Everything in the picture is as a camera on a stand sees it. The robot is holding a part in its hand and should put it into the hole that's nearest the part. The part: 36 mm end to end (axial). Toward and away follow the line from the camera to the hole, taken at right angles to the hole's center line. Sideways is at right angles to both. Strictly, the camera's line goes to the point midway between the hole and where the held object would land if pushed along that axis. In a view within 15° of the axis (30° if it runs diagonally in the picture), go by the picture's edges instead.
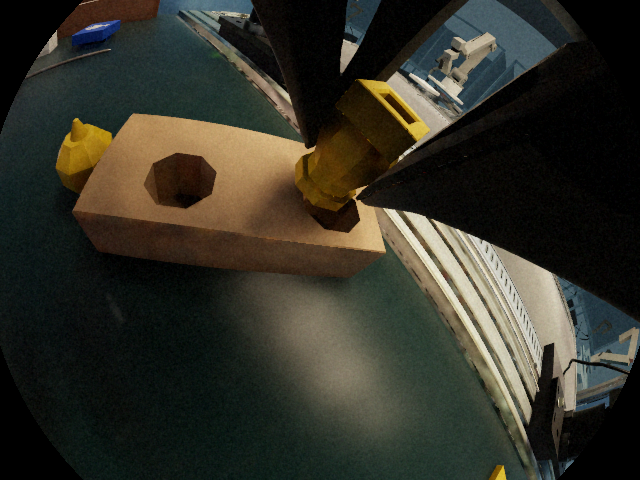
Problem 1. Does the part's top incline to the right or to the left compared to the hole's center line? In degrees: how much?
7 degrees right

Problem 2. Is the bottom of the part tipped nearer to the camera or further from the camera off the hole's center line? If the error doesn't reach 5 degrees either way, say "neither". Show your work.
Bottom at [322, 183]
30 mm back along its center line: [383, 120]
If it were straight, that would be at [373, 110]
The difference has a component of 0.8 px nearer to the camera
At about 1.09 px/mm, that's 0.8 / 1.09 = 0.7 mm
Its top leans asin(0.7 / 30) = 1° that way, so its bottom points further from the camera
Answer: neither
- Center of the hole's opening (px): [332, 204]
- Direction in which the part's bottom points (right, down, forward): [-0.52, 0.39, 0.76]

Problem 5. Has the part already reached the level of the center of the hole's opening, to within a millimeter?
No
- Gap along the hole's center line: 6.8 mm
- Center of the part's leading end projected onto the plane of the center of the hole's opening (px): [313, 196]
